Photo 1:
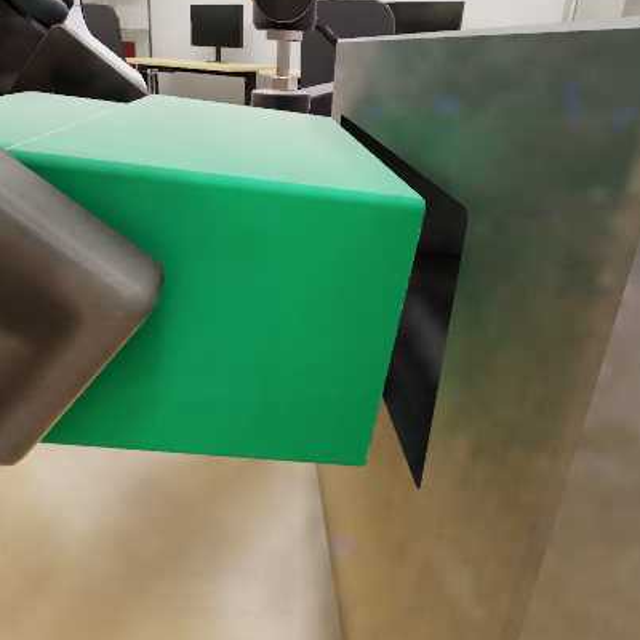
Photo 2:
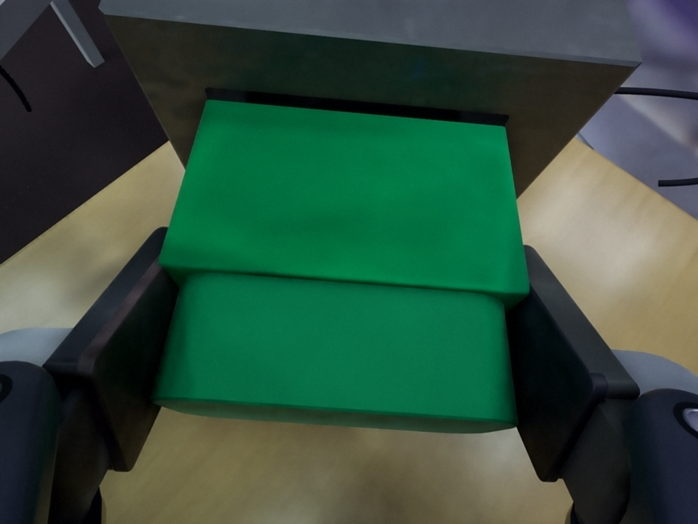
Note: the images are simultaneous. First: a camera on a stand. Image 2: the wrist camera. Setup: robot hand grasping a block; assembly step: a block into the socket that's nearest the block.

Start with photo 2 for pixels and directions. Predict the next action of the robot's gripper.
Swing the block's back end 5.2° away from the viewer, pivoting on its leading end. Move the block 0.8 mm away from the viewer. Then push it straight in.
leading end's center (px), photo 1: [342, 236]
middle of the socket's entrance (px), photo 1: [367, 242]
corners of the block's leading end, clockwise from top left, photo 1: [330, 116], [428, 201], [364, 471], [308, 250]
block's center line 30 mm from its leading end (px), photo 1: [154, 215]
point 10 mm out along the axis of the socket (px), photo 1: [306, 241]
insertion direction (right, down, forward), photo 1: [1.00, 0.02, 0.07]
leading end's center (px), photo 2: [352, 162]
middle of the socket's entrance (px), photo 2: [353, 149]
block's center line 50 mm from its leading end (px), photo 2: [338, 372]
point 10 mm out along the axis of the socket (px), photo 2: [351, 184]
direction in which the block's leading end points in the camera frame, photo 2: [0.06, -0.89, 0.45]
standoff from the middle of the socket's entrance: 4.2 mm
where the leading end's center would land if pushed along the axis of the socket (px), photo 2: [353, 147]
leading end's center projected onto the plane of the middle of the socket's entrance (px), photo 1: [367, 237]

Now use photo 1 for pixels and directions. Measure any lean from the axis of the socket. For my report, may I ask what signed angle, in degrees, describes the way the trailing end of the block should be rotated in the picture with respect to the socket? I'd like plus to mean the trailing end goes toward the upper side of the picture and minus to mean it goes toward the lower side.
-5.1°

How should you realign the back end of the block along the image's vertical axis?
Tilt it down
